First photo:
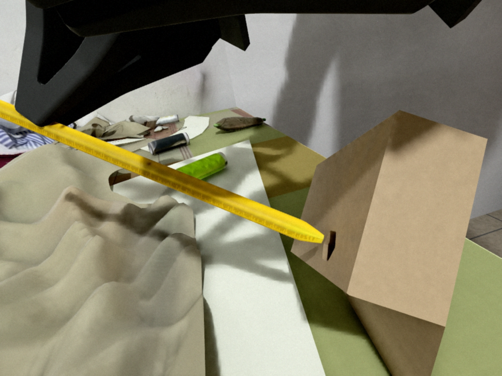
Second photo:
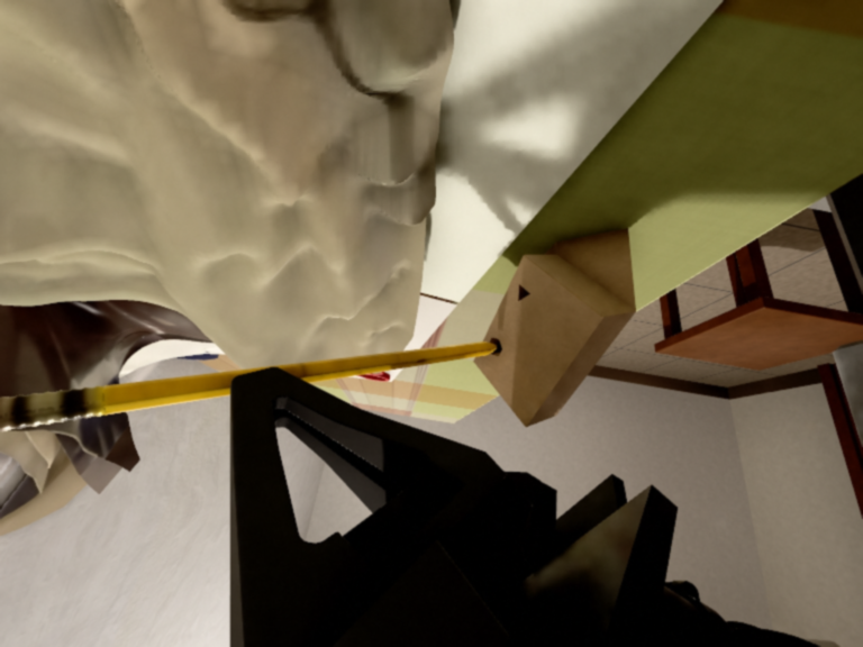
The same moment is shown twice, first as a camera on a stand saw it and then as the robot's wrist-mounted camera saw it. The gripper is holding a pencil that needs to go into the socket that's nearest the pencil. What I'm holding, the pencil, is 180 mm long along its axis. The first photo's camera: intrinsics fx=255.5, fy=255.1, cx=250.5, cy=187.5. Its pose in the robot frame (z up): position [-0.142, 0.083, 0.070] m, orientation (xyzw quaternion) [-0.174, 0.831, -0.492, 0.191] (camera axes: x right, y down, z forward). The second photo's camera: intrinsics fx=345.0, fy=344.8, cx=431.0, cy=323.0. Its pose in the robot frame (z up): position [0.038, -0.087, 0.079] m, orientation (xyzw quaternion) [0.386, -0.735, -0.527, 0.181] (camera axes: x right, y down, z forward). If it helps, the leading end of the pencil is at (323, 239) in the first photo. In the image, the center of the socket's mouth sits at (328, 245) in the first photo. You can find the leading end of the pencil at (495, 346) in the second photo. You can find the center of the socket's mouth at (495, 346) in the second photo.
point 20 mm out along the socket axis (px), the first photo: (273, 227)
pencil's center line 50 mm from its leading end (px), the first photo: (195, 187)
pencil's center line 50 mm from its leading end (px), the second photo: (427, 356)
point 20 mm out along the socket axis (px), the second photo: (468, 352)
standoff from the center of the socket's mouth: 1.9 mm
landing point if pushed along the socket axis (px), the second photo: (497, 346)
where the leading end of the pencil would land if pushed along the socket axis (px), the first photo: (328, 241)
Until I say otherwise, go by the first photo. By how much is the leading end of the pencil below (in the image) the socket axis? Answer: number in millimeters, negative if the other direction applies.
-1.3
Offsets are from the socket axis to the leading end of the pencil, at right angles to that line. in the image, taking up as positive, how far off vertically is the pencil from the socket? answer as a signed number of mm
+1.3 mm
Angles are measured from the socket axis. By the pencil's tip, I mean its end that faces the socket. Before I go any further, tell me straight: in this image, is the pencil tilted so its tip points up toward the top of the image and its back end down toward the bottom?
No
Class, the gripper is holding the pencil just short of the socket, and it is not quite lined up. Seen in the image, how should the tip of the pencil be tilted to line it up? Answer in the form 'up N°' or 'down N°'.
up 4.1°
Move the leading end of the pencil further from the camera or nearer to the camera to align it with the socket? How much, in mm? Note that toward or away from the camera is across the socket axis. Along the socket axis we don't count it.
nearer, 1.5 mm
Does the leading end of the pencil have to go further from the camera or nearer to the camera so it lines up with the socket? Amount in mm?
nearer, 1.5 mm
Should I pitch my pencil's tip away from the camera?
Yes.
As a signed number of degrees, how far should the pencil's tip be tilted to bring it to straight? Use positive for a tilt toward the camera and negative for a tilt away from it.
-7.7°
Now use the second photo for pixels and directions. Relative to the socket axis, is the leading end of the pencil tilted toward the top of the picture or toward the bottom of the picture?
down
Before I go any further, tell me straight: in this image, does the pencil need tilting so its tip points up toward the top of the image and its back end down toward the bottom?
Yes
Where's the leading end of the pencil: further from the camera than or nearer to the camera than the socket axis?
nearer
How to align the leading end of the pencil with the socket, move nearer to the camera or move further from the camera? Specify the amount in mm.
further, 2.0 mm
